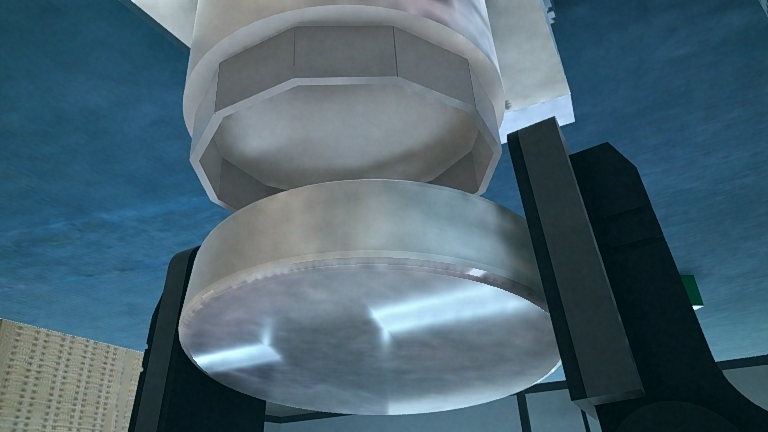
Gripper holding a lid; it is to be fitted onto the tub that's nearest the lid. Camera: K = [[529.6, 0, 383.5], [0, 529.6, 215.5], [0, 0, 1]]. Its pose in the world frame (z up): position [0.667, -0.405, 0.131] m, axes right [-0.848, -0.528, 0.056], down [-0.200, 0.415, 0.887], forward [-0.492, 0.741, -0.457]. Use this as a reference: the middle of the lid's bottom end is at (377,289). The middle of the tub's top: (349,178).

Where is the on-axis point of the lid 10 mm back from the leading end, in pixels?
(376,346)
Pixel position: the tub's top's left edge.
(196,184)
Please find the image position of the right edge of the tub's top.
(499,172)
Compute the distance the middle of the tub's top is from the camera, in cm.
9.2 cm
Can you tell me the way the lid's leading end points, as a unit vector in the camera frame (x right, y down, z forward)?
[0.01, -0.81, 0.59]
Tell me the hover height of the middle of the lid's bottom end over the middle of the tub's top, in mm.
18
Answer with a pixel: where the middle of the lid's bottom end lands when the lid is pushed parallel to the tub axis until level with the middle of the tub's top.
(372,193)
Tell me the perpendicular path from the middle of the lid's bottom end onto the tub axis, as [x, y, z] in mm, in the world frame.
[6.2, -2.8, 0.0]
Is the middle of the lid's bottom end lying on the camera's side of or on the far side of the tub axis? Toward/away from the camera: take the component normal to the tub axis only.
far side
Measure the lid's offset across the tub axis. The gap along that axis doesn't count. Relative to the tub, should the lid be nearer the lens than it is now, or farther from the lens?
Nearer
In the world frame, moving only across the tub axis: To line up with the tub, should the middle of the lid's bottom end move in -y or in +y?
-y
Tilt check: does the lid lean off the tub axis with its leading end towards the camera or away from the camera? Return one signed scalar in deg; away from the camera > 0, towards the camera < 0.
9.1
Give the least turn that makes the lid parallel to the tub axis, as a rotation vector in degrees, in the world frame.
[-6, -8, 0]
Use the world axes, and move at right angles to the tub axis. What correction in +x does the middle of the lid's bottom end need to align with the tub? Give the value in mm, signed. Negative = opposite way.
6
